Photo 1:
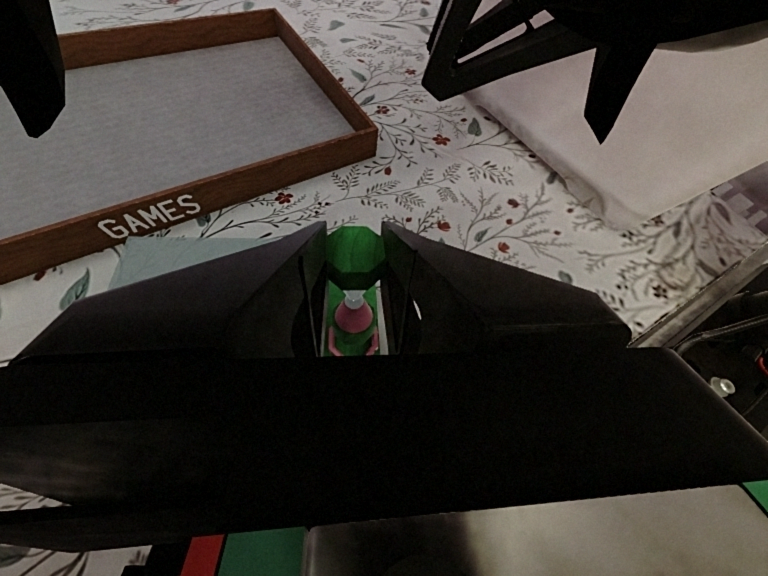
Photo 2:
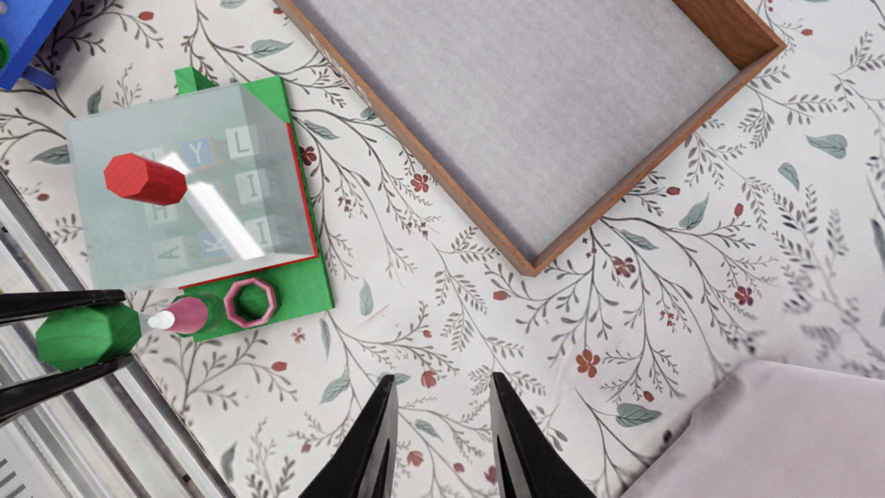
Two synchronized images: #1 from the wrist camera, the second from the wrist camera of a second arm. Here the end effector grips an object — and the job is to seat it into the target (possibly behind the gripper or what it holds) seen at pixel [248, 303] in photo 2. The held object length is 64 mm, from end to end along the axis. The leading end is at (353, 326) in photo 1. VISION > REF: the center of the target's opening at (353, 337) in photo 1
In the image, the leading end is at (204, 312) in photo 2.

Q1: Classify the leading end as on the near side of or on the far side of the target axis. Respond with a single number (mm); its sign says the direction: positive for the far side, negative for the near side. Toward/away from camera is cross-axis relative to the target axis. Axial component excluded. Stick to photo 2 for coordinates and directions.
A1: 2.3
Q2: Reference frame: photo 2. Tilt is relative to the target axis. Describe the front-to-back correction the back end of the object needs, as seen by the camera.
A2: Leaning away from the camera
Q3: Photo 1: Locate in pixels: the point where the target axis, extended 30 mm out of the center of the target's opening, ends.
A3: (354, 323)
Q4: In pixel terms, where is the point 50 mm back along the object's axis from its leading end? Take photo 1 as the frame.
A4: (354, 270)
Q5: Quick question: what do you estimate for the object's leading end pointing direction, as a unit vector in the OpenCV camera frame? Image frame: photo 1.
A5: [-0.10, 0.55, 0.83]
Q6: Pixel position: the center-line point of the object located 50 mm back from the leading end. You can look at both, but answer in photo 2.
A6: (114, 329)
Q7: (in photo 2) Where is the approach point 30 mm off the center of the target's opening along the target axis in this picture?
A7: (212, 310)
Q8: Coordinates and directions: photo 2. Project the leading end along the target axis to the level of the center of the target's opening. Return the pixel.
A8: (245, 303)
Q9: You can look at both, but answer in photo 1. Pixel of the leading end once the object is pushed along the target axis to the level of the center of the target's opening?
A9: (353, 340)
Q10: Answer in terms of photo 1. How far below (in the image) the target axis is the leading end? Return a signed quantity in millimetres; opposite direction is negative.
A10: 2.3
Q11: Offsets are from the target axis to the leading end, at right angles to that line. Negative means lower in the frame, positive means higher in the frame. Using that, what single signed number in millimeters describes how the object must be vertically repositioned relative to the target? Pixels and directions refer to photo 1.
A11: +2.3 mm
